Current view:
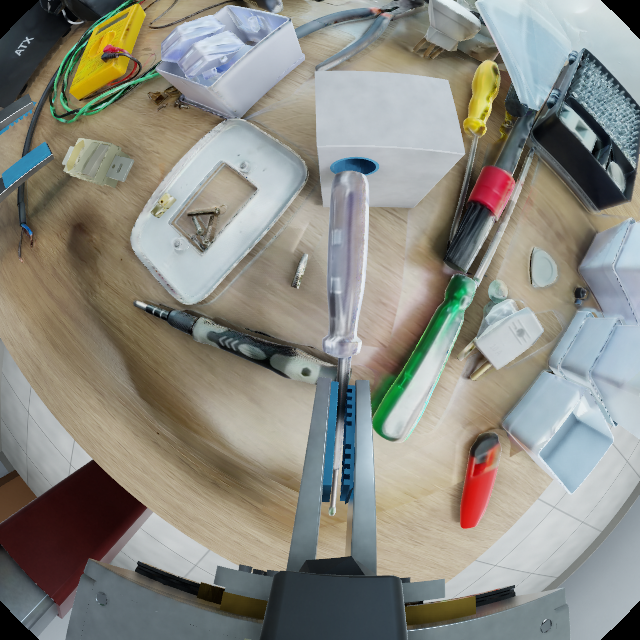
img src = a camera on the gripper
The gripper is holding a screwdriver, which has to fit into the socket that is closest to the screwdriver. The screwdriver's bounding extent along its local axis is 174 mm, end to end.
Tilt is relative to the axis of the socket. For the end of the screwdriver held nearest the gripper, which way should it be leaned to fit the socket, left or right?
right
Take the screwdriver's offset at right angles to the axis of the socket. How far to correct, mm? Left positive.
-2.1 mm
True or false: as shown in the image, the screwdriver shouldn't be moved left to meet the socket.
True
